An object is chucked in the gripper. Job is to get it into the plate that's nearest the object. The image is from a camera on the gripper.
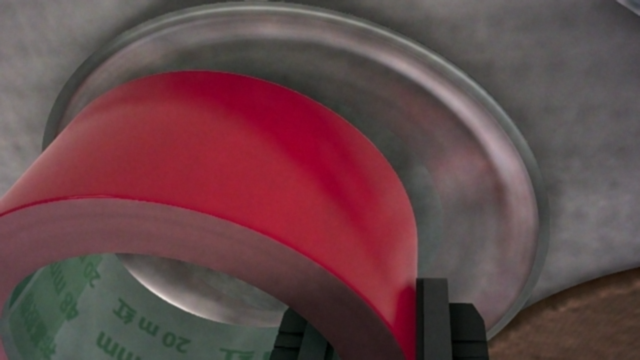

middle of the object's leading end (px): (231, 236)
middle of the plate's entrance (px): (285, 243)
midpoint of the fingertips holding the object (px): (383, 328)
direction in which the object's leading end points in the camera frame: [0.14, -0.60, 0.79]
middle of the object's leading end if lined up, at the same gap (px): (282, 254)
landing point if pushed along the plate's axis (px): (235, 226)
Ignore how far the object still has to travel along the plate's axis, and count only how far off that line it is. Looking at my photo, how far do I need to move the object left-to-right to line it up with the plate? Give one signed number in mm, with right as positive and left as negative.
+15.0 mm
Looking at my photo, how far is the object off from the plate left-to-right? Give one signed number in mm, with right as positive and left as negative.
-15.0 mm
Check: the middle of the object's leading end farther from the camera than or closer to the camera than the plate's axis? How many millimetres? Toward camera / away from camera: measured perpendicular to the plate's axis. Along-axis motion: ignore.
0.9 mm closer
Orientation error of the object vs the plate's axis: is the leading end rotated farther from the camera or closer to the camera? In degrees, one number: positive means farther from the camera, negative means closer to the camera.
2
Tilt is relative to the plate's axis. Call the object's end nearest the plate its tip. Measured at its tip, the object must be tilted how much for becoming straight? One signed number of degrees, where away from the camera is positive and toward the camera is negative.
-2°
